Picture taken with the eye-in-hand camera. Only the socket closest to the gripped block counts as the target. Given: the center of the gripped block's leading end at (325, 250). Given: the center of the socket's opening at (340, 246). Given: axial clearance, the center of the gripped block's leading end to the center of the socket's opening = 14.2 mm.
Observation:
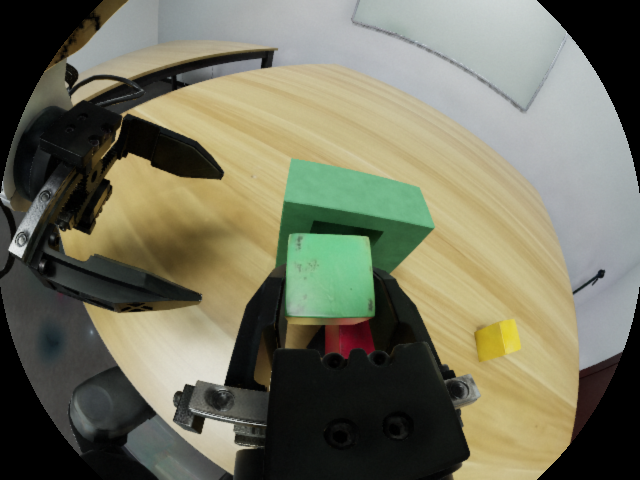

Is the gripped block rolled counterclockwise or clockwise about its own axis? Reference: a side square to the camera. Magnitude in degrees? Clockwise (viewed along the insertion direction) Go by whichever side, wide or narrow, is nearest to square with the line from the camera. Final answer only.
Clockwise, 7°
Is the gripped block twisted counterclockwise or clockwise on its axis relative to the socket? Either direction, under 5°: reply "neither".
Counterclockwise
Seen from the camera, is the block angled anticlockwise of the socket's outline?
Yes
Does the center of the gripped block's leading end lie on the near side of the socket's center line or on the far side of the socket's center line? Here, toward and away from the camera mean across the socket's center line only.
Near side
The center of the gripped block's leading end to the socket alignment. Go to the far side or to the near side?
Far side
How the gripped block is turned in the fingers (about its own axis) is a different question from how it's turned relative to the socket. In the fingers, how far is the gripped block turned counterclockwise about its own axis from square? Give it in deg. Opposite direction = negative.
-2
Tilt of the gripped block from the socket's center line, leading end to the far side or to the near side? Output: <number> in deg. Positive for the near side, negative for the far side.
9
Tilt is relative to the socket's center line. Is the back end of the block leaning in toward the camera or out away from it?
away
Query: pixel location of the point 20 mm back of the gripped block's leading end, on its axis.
(325, 285)
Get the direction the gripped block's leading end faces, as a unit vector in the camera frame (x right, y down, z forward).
[0.00, -0.90, 0.44]
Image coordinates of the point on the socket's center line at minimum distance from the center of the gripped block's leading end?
(340, 265)
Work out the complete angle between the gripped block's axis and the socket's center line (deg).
9°
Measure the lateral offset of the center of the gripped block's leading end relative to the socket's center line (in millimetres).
20 mm
